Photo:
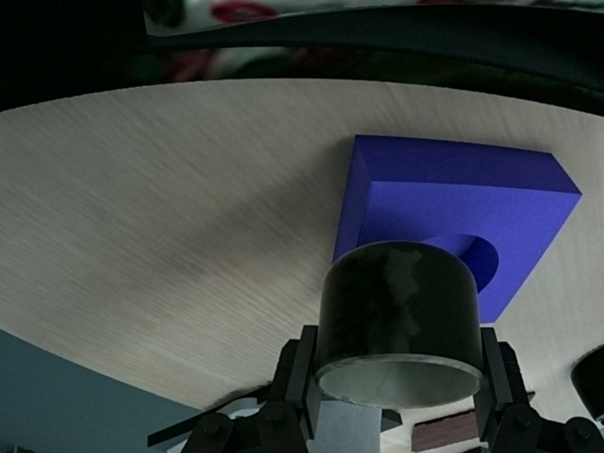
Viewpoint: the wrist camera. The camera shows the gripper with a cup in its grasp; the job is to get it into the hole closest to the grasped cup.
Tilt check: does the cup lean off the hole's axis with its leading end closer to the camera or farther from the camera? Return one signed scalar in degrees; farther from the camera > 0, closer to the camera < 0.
-1
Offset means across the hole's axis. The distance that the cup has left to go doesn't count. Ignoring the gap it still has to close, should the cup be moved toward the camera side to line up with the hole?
No
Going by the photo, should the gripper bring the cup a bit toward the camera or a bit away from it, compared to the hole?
A bit away from the camera, 32 mm.
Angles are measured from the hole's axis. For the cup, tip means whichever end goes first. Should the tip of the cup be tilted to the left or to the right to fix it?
The tip should be tilted to the left.
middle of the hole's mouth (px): [437, 279]
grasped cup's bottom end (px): [399, 278]
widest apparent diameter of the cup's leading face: 136 px
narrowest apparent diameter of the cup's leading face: 72 px
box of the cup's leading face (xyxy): [331, 237, 466, 309]
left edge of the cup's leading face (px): [335, 285]
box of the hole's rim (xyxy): [372, 233, 498, 316]
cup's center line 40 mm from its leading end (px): [398, 377]
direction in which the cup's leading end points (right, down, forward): [0.04, -0.86, 0.51]
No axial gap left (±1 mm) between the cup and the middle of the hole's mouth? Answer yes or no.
no
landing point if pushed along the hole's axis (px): [390, 250]
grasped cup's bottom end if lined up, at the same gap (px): [446, 305]
